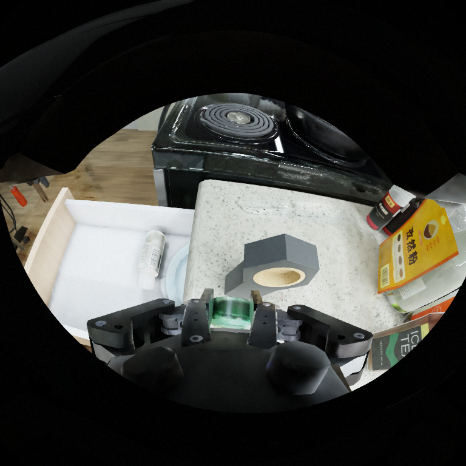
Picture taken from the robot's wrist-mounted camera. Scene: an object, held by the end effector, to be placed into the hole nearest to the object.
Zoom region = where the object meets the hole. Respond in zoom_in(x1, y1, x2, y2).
zoom_in(160, 200, 360, 400)
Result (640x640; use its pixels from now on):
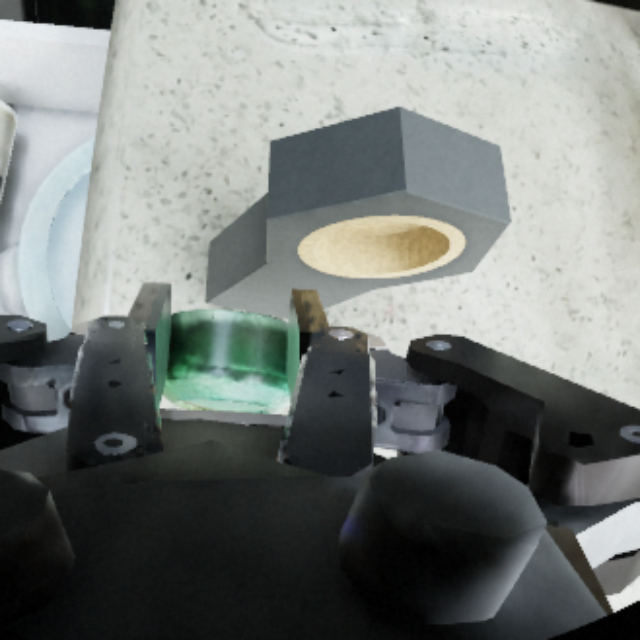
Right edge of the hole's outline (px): (449, 249)
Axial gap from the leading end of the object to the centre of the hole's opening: 27 mm
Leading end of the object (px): (230, 328)
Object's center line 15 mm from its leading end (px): (226, 380)

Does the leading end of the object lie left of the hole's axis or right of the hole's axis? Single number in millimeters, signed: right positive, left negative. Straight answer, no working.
-44

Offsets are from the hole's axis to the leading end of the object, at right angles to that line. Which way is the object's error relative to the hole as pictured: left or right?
Left
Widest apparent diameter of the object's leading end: 140 px
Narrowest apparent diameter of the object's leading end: 36 px
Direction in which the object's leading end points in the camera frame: [0.07, -0.83, 0.55]
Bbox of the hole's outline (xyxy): [313, 222, 450, 273]
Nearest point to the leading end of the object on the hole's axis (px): (384, 335)

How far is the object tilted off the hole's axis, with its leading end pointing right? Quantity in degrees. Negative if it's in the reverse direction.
1

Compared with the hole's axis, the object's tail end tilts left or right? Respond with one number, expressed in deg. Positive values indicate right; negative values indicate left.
-1

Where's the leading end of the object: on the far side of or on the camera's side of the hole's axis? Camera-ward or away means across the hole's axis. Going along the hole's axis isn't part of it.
Camera's side
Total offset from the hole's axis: 44 mm
